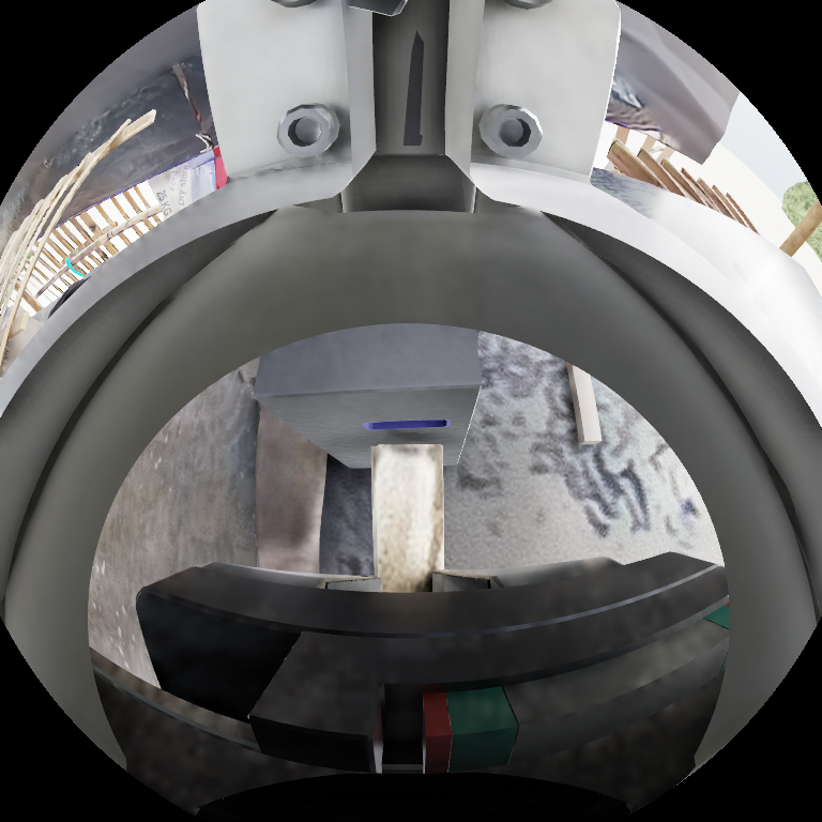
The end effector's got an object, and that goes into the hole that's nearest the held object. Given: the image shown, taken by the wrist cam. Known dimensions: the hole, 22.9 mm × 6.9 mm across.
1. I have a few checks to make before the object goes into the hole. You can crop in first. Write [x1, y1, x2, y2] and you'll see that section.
[280, 400, 560, 680]
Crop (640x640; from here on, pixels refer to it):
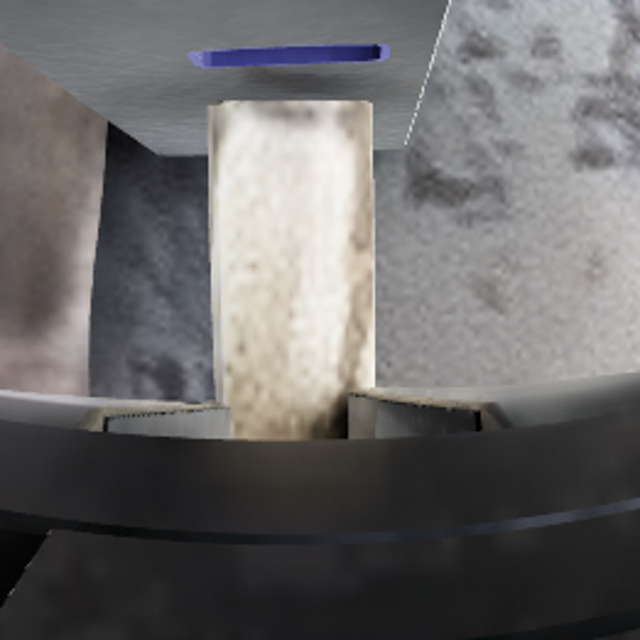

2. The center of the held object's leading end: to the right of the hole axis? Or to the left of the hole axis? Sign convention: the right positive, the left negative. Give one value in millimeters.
+0.2

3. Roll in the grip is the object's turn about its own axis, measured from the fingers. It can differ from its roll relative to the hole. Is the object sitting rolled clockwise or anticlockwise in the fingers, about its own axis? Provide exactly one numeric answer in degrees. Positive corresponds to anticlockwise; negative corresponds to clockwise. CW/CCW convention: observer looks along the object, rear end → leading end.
-18.5

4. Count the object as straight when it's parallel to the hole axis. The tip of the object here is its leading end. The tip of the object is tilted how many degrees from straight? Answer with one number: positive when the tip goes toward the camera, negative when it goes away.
+12.8°

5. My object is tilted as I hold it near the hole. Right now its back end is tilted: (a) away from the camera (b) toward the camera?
a

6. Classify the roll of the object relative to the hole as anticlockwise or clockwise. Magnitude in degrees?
Clockwise, 23.2°

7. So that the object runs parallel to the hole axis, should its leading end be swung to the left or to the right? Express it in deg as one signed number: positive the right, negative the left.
+0.2

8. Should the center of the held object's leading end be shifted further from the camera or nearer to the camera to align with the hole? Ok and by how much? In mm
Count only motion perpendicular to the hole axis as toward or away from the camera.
Nearer, 8.4 mm

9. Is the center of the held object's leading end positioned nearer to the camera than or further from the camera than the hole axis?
Further

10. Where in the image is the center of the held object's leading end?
(291, 102)

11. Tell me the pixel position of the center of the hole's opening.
(289, 55)

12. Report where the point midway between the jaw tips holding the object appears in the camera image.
(291, 432)

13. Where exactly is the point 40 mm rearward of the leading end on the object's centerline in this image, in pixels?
(296, 387)

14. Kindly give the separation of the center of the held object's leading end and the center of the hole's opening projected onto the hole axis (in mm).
3.8 mm

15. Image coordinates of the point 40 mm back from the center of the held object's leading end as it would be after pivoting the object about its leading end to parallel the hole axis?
(295, 404)

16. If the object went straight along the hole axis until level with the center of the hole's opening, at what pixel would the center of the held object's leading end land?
(291, 74)
